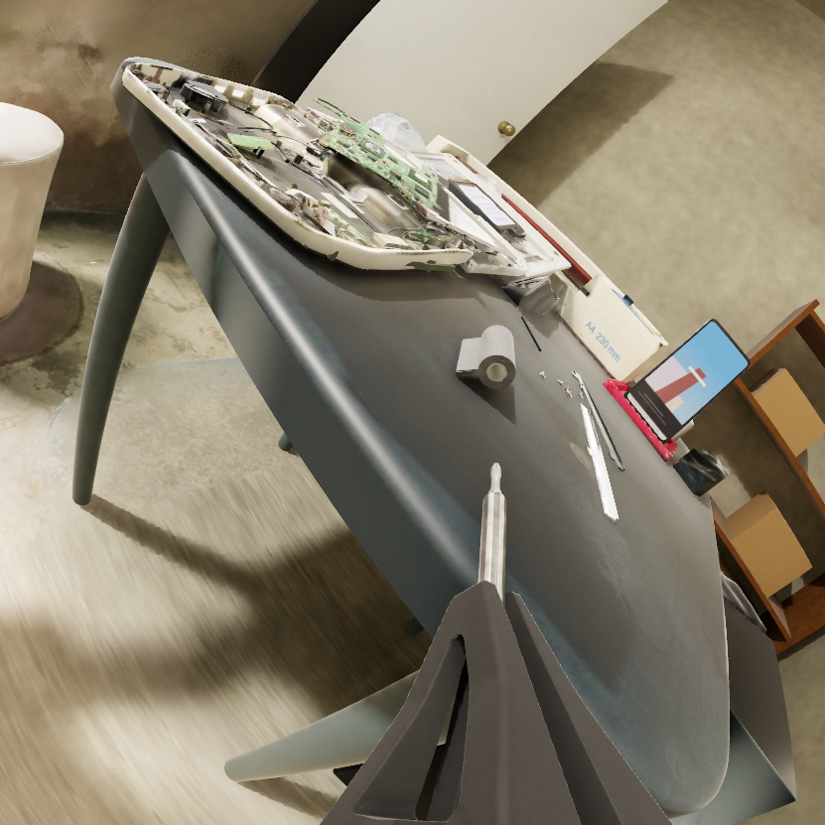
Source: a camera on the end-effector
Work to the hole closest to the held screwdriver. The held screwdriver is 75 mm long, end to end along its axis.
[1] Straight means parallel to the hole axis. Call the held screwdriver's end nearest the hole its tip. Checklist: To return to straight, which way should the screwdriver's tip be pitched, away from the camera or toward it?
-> The tip should be pitched 12° away from the camera.

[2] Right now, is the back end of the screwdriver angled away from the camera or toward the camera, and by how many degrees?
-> Away from the camera, 12 degrees

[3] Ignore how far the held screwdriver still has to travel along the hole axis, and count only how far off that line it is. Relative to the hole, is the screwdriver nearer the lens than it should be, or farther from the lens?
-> Nearer

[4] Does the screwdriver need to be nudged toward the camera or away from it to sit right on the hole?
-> Away from it
